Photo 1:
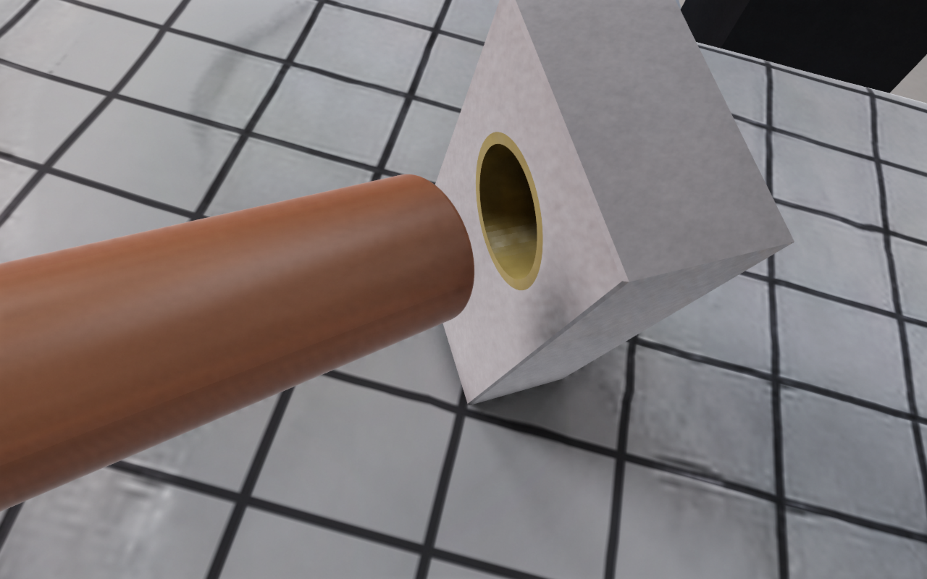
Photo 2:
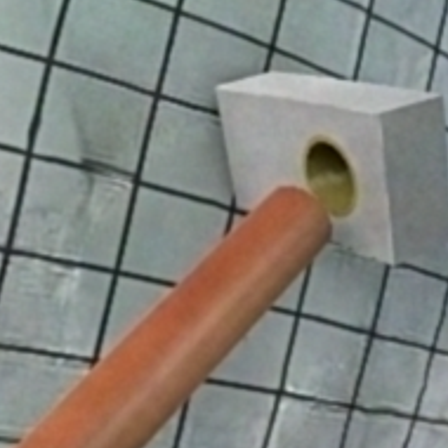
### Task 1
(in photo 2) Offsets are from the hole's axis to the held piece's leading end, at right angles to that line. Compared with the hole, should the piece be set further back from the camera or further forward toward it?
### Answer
Further back
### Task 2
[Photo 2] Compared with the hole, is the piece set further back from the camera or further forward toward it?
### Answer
Further forward
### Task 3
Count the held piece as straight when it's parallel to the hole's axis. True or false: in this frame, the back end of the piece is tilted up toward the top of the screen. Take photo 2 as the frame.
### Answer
False
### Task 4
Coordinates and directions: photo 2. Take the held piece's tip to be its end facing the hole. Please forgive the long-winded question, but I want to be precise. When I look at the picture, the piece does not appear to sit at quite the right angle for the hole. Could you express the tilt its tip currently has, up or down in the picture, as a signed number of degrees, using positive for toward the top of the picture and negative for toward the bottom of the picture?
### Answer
+19°
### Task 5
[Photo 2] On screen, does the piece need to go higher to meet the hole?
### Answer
Yes
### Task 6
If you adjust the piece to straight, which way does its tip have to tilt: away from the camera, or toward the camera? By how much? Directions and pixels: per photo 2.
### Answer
Toward the camera, 12 degrees
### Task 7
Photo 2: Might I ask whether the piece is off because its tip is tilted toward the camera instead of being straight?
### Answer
No
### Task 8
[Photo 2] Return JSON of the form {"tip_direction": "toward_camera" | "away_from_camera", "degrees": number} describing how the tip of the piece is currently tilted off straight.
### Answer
{"tip_direction": "away_from_camera", "degrees": 12}
